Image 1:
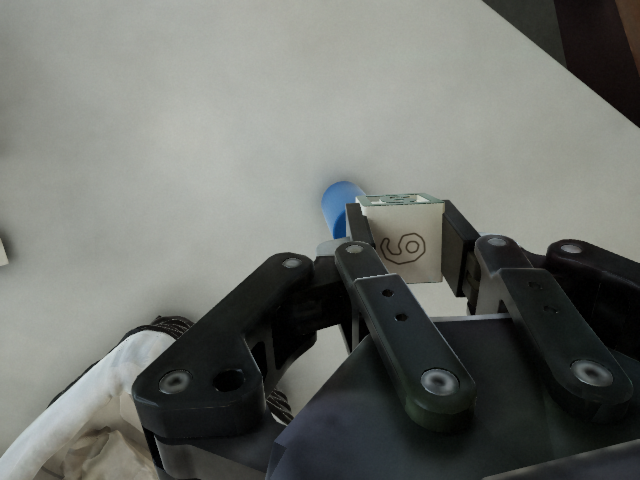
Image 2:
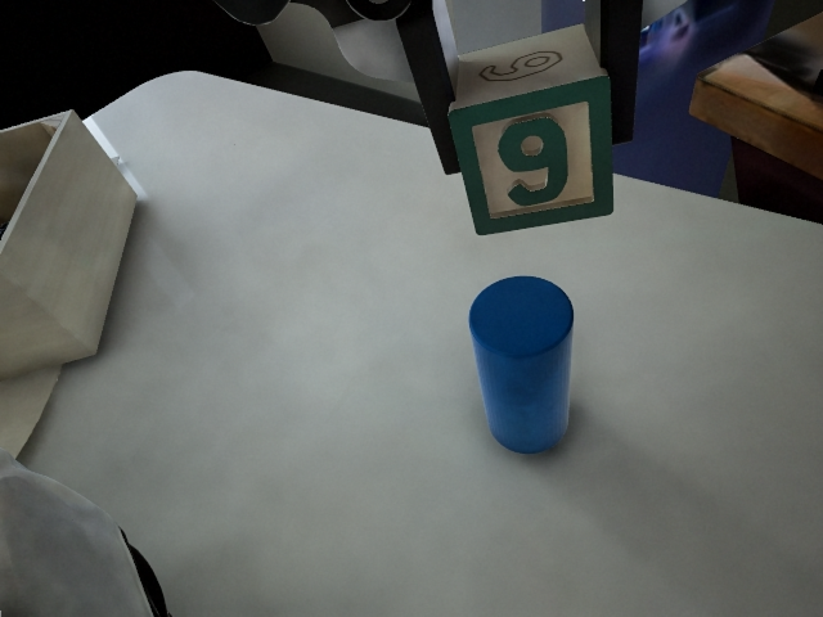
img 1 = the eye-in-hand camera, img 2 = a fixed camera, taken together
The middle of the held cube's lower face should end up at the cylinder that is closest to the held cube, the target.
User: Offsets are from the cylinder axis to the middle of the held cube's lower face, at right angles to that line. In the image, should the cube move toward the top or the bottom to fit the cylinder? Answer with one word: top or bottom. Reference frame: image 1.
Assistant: bottom
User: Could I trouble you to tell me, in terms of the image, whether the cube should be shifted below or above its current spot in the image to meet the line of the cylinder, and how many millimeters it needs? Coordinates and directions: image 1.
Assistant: Below, 11.8 mm
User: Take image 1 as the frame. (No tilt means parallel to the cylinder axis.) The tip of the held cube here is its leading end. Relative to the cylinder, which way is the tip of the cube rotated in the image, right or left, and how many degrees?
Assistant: Right, 5 degrees
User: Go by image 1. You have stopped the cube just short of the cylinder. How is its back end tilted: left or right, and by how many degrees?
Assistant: Left, 5°
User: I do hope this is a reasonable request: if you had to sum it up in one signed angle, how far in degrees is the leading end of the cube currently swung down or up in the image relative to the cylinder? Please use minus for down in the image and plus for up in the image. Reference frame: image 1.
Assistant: -6°
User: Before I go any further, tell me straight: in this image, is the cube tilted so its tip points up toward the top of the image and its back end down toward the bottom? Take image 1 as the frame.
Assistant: No
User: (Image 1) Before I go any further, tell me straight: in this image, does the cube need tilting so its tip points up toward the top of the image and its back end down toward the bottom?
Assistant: Yes
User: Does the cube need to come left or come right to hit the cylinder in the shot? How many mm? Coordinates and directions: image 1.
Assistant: Left, 6.0 mm
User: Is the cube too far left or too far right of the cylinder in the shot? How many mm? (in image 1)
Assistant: Right, 6.0 mm
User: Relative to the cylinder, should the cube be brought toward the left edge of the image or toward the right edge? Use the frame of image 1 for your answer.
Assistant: It should be brought toward the left edge.
